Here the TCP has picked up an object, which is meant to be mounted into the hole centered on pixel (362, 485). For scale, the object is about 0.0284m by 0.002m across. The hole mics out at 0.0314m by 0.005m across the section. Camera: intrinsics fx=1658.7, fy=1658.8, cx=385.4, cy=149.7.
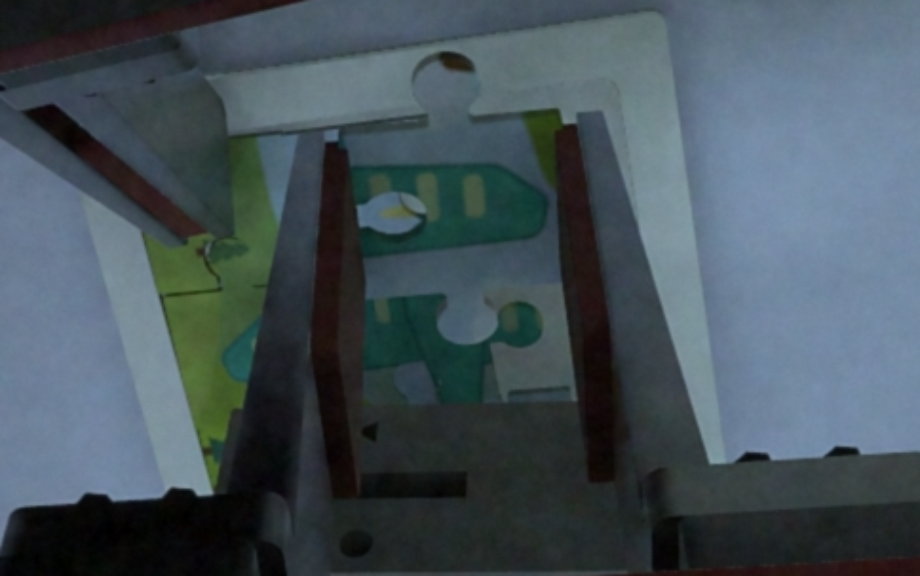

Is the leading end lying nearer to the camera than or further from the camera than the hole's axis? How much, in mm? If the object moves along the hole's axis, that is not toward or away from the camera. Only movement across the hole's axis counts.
further, 0.6 mm
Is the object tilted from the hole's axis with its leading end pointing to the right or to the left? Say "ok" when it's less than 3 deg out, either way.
ok
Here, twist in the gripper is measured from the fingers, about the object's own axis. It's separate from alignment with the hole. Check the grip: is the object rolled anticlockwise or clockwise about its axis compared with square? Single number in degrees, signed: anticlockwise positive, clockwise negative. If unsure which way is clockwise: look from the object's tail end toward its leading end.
1.4
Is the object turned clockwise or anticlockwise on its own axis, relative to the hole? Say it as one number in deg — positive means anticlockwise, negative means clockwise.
6.1
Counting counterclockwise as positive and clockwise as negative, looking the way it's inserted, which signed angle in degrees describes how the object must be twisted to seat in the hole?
-6.1°
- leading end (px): [469, 339]
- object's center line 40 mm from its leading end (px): [448, 114]
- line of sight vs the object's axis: 45.0 deg
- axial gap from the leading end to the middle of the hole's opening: 26.1 mm
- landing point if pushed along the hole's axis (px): [484, 463]
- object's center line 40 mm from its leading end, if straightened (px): [440, 113]
